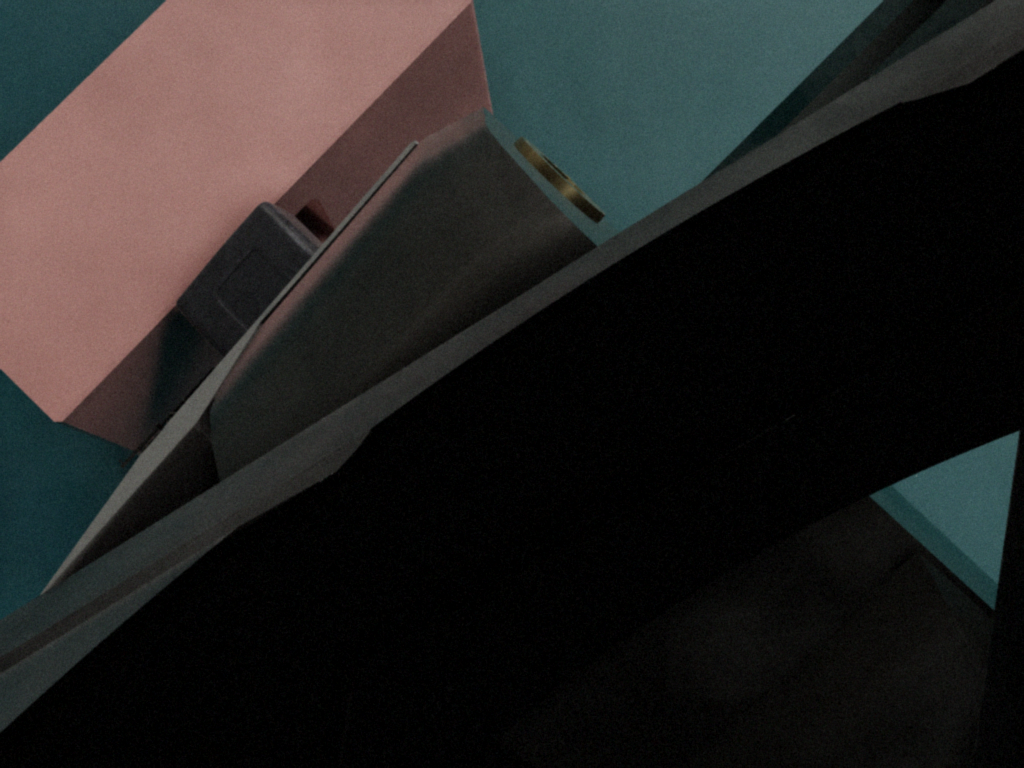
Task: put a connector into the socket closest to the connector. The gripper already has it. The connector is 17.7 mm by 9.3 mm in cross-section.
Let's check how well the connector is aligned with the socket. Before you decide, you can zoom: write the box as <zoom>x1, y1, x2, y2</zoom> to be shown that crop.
<zoom>0, 0, 410, 410</zoom>
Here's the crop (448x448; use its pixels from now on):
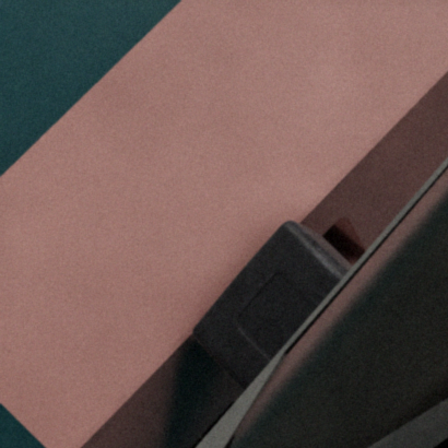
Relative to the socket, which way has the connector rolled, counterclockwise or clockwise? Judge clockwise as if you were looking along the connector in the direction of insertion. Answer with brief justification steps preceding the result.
Across its leading end, its midline runs from x=206, y=337 to x=304, y=223
Matched to the socket, that would run from x=197, y=333 to x=311, y=229
So it's rolled about 14° counterclockwise
Answer: counterclockwise
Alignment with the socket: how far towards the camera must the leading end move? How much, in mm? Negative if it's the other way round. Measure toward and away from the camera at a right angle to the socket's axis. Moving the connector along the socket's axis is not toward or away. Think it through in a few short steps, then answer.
Leading end at x=254, y=280, socket at x=297, y=297
Gap along the axis ≈ 1.4 mm
Pushed straight in, it lands at x=246, y=273
Its miss has a component of 53.6 px towards the camera
Scale that way ≈ 3.79 px/mm
Offset = 53.6 / 3.79 = 14.1 mm
Answer: -14.1
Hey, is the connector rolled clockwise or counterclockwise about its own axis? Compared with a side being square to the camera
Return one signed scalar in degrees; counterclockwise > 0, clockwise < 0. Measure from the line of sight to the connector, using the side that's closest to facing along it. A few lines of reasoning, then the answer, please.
Across its leading end, its midline runs from x=206, y=337 to x=304, y=223
Square to the camera, that would run from x=198, y=333 to x=310, y=228
So it's rolled about 13° counterclockwise
Answer: 13
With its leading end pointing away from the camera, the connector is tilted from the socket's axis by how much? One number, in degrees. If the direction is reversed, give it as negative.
0
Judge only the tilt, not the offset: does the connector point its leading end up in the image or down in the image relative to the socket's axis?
up
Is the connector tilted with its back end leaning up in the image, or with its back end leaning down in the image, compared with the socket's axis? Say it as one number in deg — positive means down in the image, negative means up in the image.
3
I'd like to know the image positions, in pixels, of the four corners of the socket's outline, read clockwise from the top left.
x=344, y=212, x=370, y=254, x=253, y=376, x=215, y=345
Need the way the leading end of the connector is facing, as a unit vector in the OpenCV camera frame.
[-0.70, -0.68, 0.21]
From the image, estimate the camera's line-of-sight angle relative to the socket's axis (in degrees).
65
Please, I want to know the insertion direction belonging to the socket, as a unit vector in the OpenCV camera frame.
[-0.74, -0.64, 0.20]
